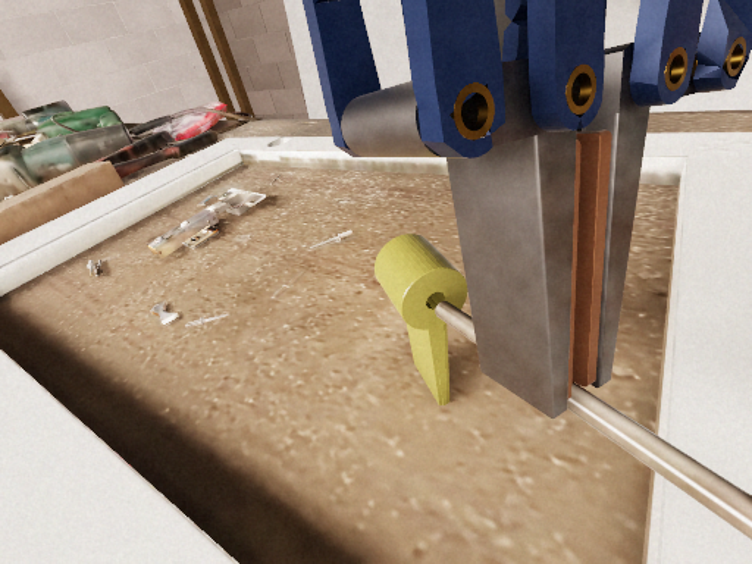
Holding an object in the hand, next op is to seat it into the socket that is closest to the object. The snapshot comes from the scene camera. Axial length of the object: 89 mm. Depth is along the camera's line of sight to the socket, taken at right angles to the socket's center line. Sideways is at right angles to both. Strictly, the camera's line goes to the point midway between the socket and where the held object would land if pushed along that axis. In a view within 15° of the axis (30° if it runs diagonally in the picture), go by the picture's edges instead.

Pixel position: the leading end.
(441, 308)

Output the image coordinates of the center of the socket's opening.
(435, 300)

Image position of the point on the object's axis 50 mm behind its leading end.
(586, 405)

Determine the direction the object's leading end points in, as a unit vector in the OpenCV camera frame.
[-0.49, -0.37, 0.79]

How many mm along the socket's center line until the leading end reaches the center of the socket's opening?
9.2 mm

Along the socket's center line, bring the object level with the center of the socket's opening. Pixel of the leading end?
(428, 293)

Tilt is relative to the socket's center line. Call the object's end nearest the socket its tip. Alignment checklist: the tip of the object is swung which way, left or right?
left

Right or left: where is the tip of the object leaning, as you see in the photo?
left

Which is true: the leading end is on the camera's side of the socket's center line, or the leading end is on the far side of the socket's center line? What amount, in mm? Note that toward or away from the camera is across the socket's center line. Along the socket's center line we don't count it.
Camera's side, 4.8 mm

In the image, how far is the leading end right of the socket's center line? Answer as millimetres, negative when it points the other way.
-0.1

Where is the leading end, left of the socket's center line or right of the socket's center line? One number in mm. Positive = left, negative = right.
0.1

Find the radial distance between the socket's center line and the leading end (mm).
4.8 mm
